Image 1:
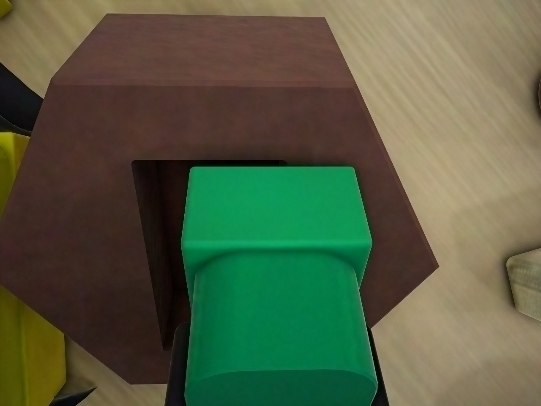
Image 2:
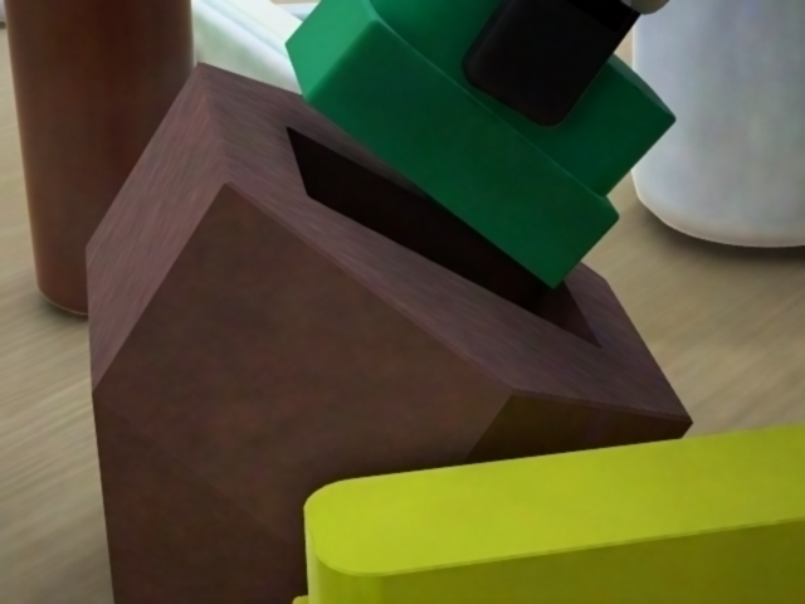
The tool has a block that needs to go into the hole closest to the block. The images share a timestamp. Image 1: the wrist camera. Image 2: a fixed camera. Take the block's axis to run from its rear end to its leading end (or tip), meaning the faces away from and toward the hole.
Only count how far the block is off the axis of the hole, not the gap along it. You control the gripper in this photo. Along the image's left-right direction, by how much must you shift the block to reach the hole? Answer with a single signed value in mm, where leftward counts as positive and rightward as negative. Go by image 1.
+12.6 mm
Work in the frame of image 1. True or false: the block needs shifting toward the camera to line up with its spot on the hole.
False
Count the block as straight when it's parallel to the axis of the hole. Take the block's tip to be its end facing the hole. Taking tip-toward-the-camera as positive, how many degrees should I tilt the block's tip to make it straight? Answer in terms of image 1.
-8 degrees
